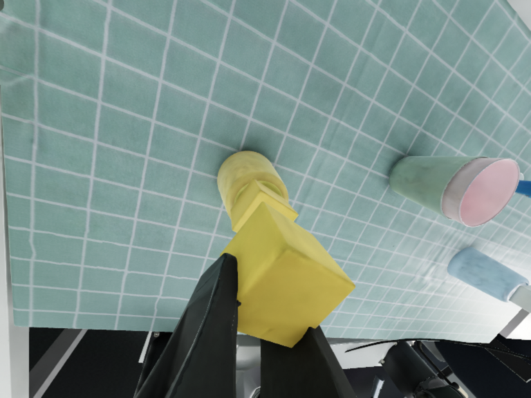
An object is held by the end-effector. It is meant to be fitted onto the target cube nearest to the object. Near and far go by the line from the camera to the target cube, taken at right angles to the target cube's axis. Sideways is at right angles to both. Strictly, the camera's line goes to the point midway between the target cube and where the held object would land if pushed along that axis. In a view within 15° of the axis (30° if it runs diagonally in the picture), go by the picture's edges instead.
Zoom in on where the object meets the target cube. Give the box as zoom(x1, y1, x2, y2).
zoom(140, 100, 390, 350)
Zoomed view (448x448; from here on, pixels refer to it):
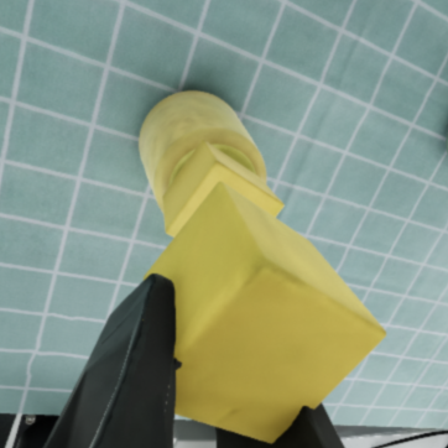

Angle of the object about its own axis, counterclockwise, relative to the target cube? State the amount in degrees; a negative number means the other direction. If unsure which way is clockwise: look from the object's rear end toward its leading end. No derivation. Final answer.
-2

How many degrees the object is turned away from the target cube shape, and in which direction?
2° clockwise

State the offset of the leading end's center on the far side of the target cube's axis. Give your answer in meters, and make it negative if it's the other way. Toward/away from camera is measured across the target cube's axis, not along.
-0.0079

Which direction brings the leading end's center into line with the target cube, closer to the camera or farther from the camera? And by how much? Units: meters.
farther, 0.0079 m

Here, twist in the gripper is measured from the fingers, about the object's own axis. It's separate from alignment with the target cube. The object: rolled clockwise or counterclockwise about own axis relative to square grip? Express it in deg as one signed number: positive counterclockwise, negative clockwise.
-1

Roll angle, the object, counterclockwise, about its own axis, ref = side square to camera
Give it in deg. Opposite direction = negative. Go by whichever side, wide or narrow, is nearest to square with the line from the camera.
+34

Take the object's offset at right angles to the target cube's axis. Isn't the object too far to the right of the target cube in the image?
No

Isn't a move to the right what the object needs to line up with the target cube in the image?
Yes

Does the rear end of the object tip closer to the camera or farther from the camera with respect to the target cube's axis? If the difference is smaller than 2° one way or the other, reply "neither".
neither

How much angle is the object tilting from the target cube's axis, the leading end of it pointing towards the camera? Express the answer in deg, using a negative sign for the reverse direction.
0
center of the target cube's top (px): (226, 219)
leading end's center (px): (229, 258)
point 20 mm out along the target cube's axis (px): (240, 246)
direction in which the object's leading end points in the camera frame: [-0.21, -0.35, 0.91]
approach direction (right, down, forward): [-0.21, -0.34, 0.92]
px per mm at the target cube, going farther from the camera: 2.2

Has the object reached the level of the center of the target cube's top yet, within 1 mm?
no
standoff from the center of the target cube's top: 0.0342 m
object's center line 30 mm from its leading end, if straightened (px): (264, 345)
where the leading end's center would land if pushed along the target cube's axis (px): (209, 206)
